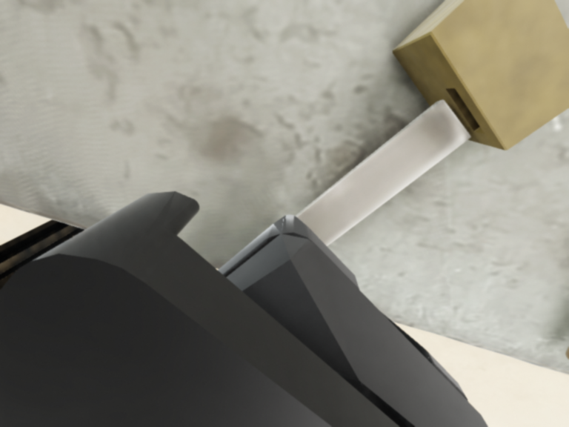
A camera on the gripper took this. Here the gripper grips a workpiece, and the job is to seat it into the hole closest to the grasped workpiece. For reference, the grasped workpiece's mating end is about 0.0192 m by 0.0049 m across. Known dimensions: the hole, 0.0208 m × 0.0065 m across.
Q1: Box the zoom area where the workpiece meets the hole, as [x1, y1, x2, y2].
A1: [310, 80, 510, 280]
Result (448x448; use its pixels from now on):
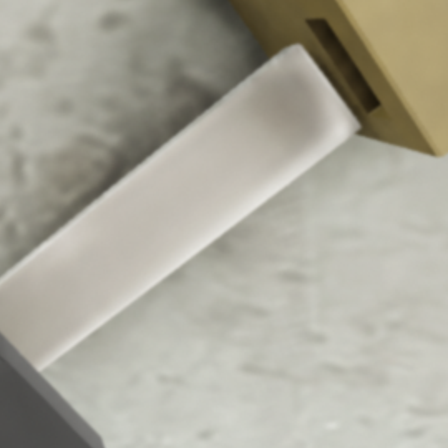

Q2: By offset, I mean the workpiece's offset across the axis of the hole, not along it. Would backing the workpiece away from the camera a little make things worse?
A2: Yes

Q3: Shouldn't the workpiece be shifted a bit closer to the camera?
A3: Yes

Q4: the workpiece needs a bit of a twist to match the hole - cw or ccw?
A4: cw

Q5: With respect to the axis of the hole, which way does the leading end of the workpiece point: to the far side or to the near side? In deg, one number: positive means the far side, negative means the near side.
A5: 3

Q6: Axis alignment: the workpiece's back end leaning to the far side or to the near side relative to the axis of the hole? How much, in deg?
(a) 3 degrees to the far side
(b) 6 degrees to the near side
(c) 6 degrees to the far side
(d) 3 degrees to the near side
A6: d

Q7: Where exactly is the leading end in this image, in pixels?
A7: [326, 85]

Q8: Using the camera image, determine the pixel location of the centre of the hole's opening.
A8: [348, 69]

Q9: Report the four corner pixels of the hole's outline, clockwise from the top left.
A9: [304, 19], [325, 18], [392, 120], [368, 115]

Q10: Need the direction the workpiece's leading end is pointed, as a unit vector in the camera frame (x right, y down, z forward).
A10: [0.73, -0.62, -0.28]

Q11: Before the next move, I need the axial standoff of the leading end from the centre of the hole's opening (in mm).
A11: 1 mm

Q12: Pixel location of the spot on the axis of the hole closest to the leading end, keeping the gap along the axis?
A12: [340, 75]

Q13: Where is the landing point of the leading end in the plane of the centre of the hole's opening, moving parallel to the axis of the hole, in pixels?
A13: [333, 79]
